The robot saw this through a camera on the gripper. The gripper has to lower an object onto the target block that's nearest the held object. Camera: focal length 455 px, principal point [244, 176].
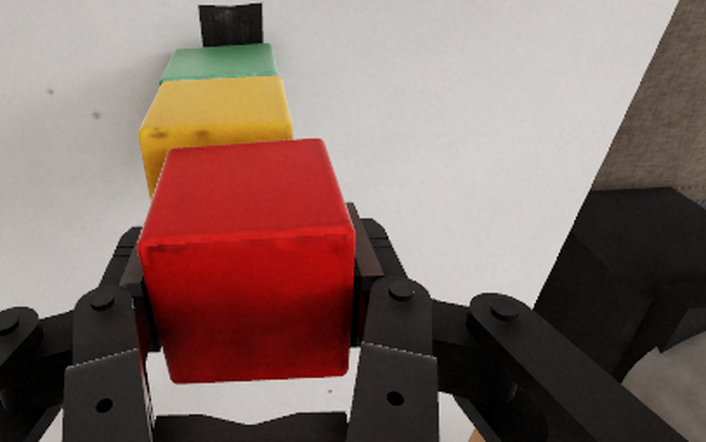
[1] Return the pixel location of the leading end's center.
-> [251, 206]
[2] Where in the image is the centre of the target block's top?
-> [220, 194]
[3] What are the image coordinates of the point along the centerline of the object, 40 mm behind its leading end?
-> [252, 297]
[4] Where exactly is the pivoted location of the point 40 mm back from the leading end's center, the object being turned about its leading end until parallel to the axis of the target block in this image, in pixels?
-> [252, 298]
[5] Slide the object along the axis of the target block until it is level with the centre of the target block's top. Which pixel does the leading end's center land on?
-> [250, 202]
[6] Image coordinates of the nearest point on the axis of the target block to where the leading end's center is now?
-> [219, 198]
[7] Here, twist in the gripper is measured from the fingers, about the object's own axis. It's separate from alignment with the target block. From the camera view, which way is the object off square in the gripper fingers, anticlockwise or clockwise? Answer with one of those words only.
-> anticlockwise
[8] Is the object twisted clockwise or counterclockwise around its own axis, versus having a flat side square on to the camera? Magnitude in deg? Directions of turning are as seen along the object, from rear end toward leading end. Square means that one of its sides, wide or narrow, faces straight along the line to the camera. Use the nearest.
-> counterclockwise, 4 degrees
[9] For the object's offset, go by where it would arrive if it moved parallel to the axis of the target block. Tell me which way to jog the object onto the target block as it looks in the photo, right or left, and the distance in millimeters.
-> Left, 10.1 millimeters
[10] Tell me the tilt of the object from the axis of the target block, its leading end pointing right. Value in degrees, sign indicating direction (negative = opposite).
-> 0
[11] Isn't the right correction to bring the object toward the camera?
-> Yes
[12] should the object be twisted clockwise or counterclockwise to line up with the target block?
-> clockwise
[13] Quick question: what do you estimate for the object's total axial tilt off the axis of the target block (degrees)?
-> 0 degrees
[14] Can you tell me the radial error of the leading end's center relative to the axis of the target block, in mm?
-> 10.5 mm
